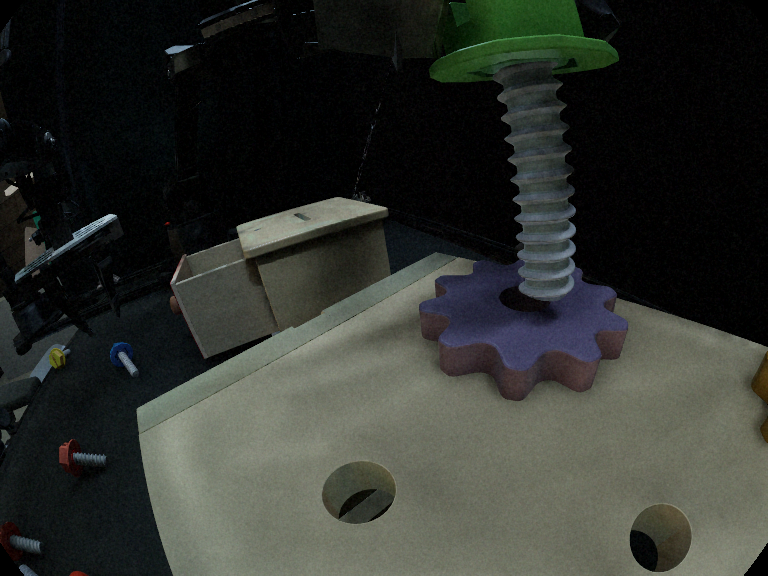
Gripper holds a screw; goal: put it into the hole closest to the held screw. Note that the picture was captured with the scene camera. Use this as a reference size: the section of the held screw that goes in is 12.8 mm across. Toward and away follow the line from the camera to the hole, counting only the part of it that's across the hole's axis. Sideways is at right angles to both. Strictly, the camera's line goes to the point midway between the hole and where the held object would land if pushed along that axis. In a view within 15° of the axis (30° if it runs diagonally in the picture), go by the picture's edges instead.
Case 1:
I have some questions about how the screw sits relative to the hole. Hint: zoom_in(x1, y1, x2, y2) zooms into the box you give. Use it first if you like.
zoom_in(360, 40, 720, 400)
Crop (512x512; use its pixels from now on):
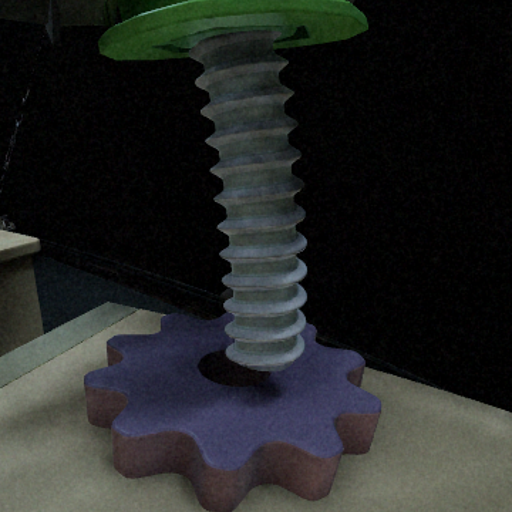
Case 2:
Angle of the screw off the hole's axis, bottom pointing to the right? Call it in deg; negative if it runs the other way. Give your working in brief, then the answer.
Bottom at (260, 358)
50 mm back along its center line: (223, 14)
If it were straight, that would be at (250, 16)
The difference has a component of 27.3 px to the left
At about 7.55 px/mm, that's 27.3 / 7.55 = 3.6 mm
Its rear end leans asin(3.6 / 50) = 4° that way, so its bottom points to the right
So: +4
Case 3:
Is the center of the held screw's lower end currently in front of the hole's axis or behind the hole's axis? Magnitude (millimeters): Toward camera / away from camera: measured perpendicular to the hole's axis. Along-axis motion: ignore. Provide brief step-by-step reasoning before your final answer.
Bottom at (260, 358), hole at (235, 366)
Gap along the axis ≈ 5.7 mm
Pushed straight in, it lands at (256, 390)
Its miss has a component of 21.6 px toward the viewer
Scale that way ≈ 2.99 px/mm
Offset = 21.6 / 2.99 = 7.2 mm
So: In front, 7.2 mm
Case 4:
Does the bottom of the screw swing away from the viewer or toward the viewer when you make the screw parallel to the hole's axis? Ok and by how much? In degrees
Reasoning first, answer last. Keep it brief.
Bottom at (260, 358)
50 mm back along its center line: (223, 14)
If it were straight, that would be at (250, 16)
The difference has a component of 4.6 px toward the viewer
At about 1.74 px/mm, that's 4.6 / 1.74 = 2.6 mm
Its rear end leans asin(2.6 / 50) = 3° that way, so its bottom points away from the viewer
So: Toward, 3°
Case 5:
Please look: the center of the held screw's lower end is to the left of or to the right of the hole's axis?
Right
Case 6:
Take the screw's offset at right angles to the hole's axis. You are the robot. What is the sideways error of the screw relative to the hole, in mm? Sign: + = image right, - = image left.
+4.2 mm
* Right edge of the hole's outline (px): (271, 369)
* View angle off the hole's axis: 61°
